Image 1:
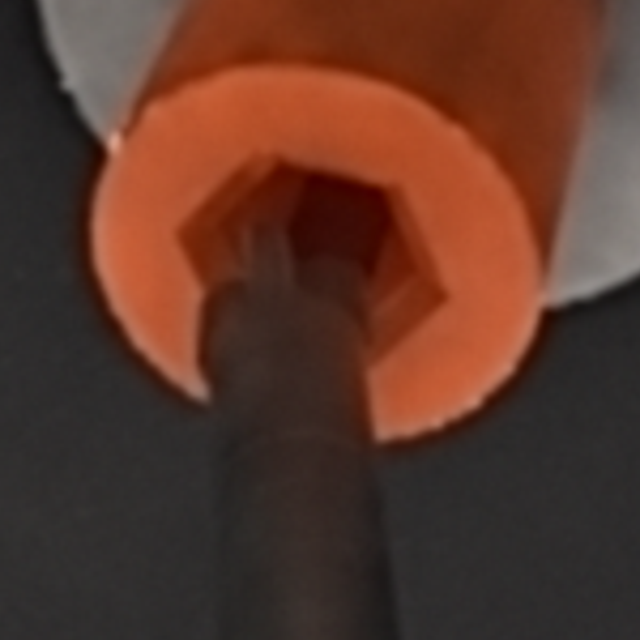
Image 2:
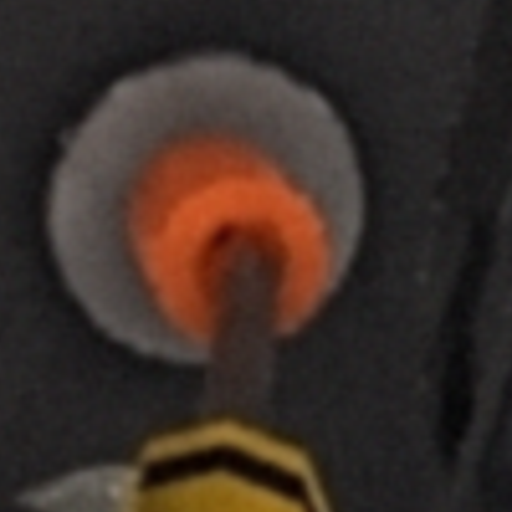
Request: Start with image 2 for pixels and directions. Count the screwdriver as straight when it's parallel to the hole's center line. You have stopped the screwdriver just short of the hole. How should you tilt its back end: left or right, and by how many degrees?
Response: Right, 13°
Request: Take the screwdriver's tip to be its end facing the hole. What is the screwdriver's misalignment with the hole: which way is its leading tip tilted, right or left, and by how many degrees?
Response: Right, 13 degrees
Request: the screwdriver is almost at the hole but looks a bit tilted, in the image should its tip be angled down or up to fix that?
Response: its tip should be angled down.
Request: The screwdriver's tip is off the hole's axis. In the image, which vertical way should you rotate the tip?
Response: Down
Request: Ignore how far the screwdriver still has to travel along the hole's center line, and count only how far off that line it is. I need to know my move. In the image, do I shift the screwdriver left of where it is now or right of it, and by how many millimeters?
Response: Left of it, 1.5 mm
